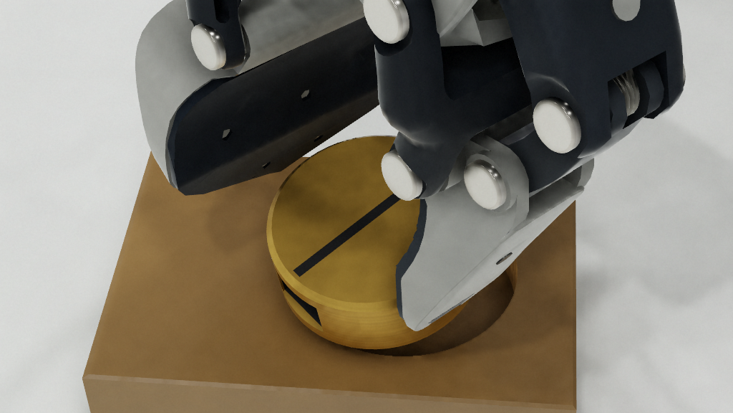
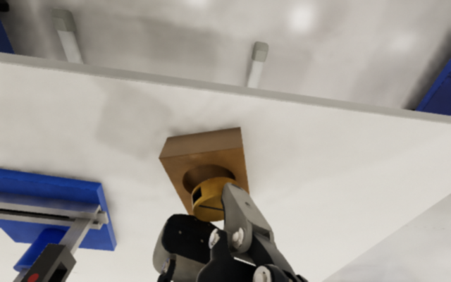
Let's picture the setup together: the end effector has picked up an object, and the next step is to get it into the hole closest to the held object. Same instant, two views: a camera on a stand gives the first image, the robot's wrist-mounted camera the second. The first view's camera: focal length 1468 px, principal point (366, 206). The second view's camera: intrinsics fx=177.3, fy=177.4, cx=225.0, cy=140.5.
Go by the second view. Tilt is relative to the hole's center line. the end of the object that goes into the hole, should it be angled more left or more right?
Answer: right
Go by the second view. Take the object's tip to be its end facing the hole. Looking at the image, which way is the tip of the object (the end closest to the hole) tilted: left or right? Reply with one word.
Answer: left
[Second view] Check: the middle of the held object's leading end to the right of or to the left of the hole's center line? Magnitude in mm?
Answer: 6 mm right
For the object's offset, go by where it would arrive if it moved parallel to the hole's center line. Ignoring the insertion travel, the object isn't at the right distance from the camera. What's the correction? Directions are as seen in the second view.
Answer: Bring it closer to the camera.
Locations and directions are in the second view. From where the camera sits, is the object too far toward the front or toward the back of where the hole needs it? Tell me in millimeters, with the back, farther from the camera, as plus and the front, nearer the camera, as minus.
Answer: +3 mm
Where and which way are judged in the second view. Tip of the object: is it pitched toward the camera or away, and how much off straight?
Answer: Toward, 2°
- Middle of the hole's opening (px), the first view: (402, 267)
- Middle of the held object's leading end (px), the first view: (380, 262)
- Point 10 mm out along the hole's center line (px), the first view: (402, 232)
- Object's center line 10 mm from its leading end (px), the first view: (374, 234)
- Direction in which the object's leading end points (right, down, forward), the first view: [0.13, 0.57, 0.81]
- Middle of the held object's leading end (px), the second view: (215, 191)
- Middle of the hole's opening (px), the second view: (209, 183)
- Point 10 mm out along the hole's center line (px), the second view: (208, 193)
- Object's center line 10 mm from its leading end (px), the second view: (217, 202)
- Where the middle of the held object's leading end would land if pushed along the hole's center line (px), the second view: (216, 185)
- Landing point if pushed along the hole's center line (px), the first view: (381, 284)
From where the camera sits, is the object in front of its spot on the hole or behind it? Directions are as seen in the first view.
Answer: in front
